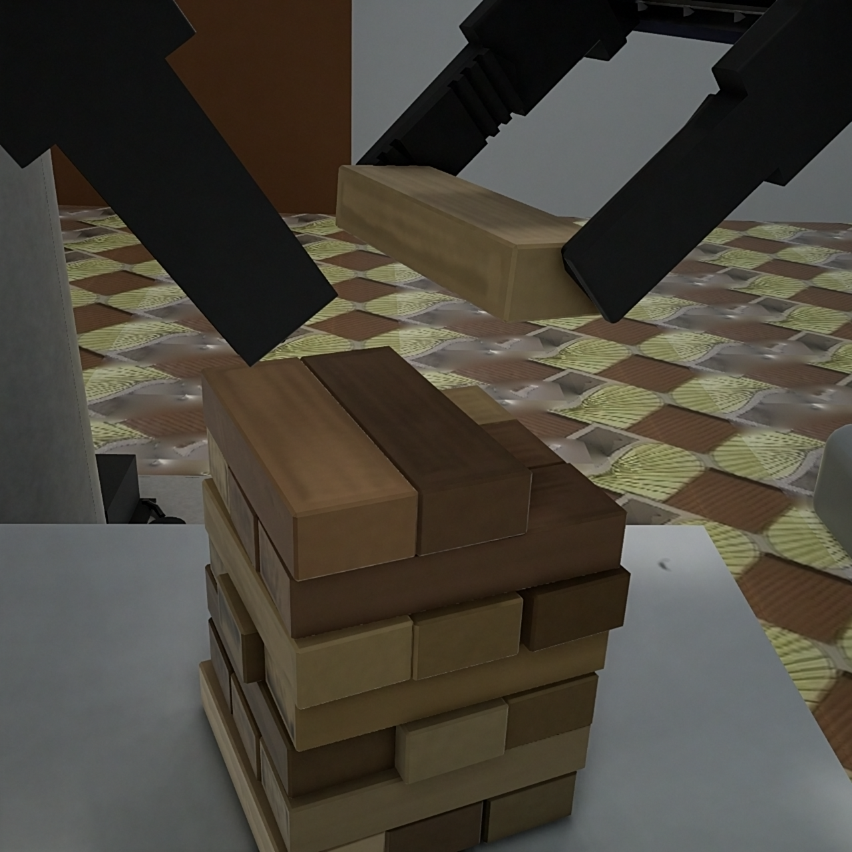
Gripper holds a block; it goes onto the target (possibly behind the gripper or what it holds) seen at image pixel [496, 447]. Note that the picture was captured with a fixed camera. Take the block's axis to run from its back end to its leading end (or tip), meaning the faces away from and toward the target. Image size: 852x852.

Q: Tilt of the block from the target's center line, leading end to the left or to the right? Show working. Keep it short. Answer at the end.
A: Leading end at [457, 266]
10 mm back along its center line: [463, 215]
If it were straight, that would be at [459, 215]
The difference has a component of 3.1 px to the right
At about 5.27 px/mm, that's 3.1 / 5.27 = 0.6 mm
Its back end leans asin(0.6 / 10) = 3° that way, so its leading end points to the left
So: Left

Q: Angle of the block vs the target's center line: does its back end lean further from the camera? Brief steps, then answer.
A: If it were straight, the block would be seen about 74° from end-on
It's seen about 75° from end-on
Its back end leans 75 - 74 = 1° further from the camera, so its leading end points nearer to the camera
So: Yes

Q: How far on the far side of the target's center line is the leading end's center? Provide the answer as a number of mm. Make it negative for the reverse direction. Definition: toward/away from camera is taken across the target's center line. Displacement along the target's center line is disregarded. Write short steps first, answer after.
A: Leading end at [457, 266], target at [496, 447]
Gap along the axis ≈ 39.8 mm
Pushed straight on, it lands at [448, 450]
Its miss has a component of 5.7 px nearer to the camera
Scale that way ≈ 2.09 px/mm
Offset = 5.7 / 2.09 = 2.7 mm
So: -2.7

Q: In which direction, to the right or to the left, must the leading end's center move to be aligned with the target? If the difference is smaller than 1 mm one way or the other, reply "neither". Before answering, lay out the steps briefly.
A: Leading end at [457, 266], target at [496, 447]
Gap along the axis ≈ 39.8 mm
Pushed straight on, it lands at [448, 450]
Its miss has a component of 47.4 px to the left
Scale that way ≈ 4.73 px/mm
Offset = 47.4 / 4.73 = 10.0 mm
So: Right

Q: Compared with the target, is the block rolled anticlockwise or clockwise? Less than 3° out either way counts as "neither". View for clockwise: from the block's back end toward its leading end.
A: Anticlockwise

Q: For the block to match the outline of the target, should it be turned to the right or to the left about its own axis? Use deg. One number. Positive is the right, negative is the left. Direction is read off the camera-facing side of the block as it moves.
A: -6

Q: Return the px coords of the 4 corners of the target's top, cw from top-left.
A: [425, 433], [518, 418], [569, 461], [470, 479]

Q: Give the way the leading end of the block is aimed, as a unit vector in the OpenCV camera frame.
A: [-0.10, 0.91, 0.40]
